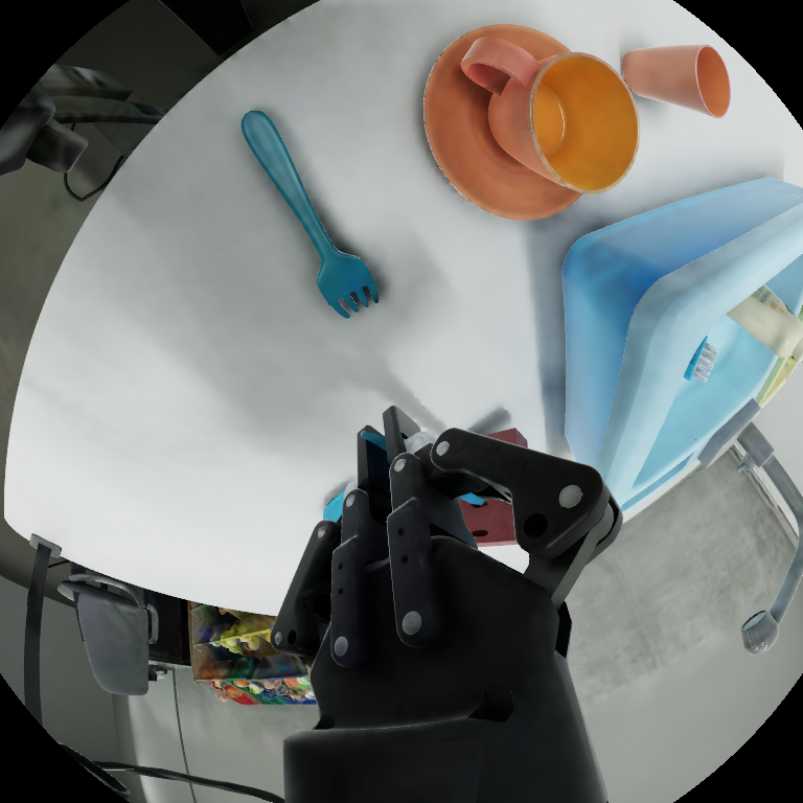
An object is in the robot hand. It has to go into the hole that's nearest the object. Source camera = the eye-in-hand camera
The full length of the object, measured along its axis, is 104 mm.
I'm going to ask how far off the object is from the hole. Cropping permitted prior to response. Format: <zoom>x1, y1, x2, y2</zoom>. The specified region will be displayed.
<zoom>440, 450, 550, 560</zoom>
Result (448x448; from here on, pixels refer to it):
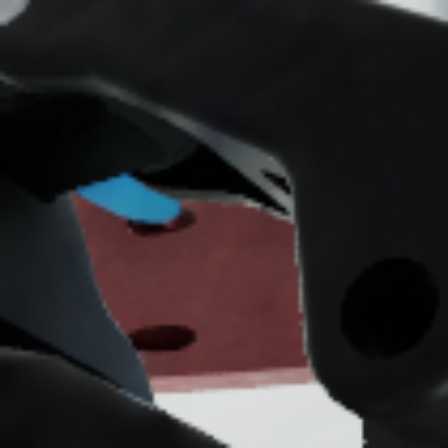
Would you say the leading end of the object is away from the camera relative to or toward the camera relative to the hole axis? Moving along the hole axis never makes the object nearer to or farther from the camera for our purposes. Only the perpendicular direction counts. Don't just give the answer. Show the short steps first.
Leading end at (165, 216), hole at (161, 221)
Gap along the axis ≈ 9.8 mm
Pushed straight in, it lands at (191, 227)
Its miss has a component of 30.1 px toward the camera
Scale that way ≈ 5.2 px/mm
Offset = 30.1 / 5.2 = 5.8 mm
Final answer: Toward
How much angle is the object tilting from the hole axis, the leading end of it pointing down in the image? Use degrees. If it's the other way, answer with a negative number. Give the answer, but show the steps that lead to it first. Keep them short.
Leading end at (165, 216)
10 mm back along its center line: (135, 198)
If it were straight, that would be at (136, 204)
The difference has a component of 5.5 px up in the image
At about 6.46 px/mm, that's 5.5 / 6.46 = 0.9 mm
Its back end leans asin(0.9 / 10) = 5° that way, so its leading end points down in the image
Final answer: 5
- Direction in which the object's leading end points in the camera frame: [0.63, 0.51, 0.59]
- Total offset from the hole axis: 5.9 mm
